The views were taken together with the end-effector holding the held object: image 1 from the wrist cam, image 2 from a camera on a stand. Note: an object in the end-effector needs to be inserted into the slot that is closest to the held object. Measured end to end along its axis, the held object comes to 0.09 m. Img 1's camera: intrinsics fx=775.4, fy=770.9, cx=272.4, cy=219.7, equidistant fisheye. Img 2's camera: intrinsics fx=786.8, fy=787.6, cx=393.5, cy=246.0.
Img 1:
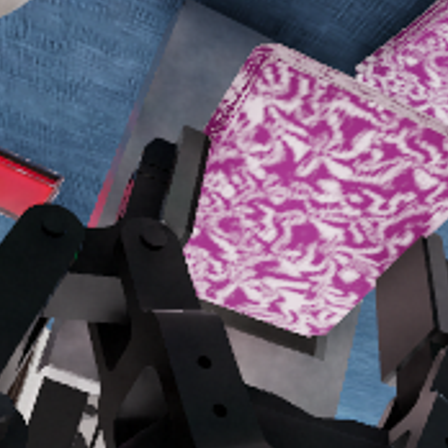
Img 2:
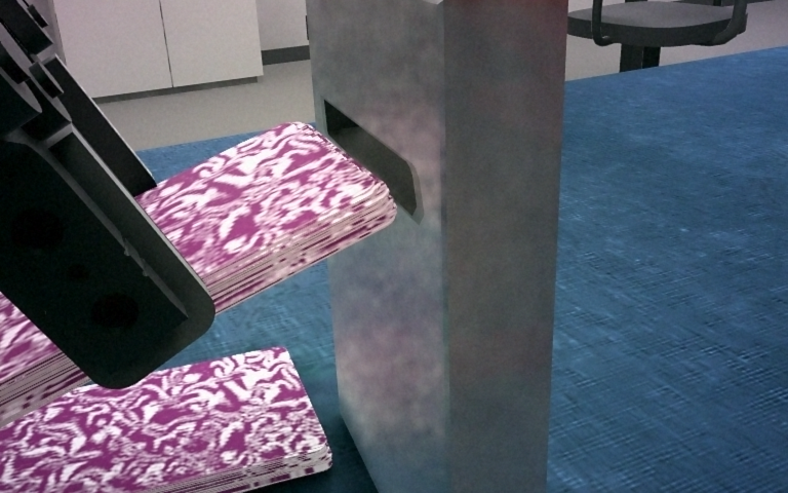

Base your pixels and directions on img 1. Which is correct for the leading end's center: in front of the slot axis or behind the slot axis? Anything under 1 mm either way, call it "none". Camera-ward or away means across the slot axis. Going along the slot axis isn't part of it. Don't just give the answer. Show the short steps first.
Img 1: leading end at (223, 300), slot at (225, 309)
Img 2: leading end at (348, 159), slot at (363, 147)
Let g be the gap along the axis, d the offset away from img 1's camera, and s the offset downward in img 1
s ≈ -2.9 mm
In img 1 it looks 0.4 mm out along the axis: 0.42 g + 0.91 d + 0.01 s = 0.4
In img 2 it looks 3.4 mm out along the axis: 0.96 g + 0.24 d + 0.12 s = 3.4
Solving: g = 4.3 mm, d = -1.5 mm
So: In front
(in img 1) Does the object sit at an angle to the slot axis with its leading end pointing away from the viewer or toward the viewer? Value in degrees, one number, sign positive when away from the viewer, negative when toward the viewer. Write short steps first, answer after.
Leading end at (223, 300)
50 mm back along its center line: (303, 204)
If it were straight, that would be at (304, 262)
The difference has a component of 28.3 px away from the viewer
At about 3.52 px/mm, that's 28.3 / 3.52 = 8.0 mm
Its back end leans asin(8.0 / 50) = 9° that way, so its leading end points toward the viewer
So: -9
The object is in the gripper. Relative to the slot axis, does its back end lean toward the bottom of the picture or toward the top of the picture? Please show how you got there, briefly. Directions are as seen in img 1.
Leading end at (223, 300)
50 mm back along its center line: (303, 204)
If it were straight, that would be at (304, 262)
The difference has a component of 54.1 px toward the top of the picture
At about 4.15 px/mm, that's 54.1 / 4.15 = 13.0 mm
Its back end leans asin(13.0 / 50) = 15° that way, so its leading end points toward the bottom of the picture
So: Up
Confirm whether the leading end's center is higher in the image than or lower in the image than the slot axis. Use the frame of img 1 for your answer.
Higher
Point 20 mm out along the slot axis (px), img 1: (253, 297)
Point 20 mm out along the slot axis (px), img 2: (269, 160)
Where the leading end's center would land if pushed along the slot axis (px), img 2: (367, 156)
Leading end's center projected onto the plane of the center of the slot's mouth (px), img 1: (217, 302)
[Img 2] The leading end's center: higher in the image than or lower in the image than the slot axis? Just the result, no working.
Lower
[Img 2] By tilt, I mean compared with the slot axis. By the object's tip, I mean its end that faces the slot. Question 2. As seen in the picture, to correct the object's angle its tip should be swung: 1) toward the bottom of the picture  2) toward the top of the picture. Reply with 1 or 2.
1
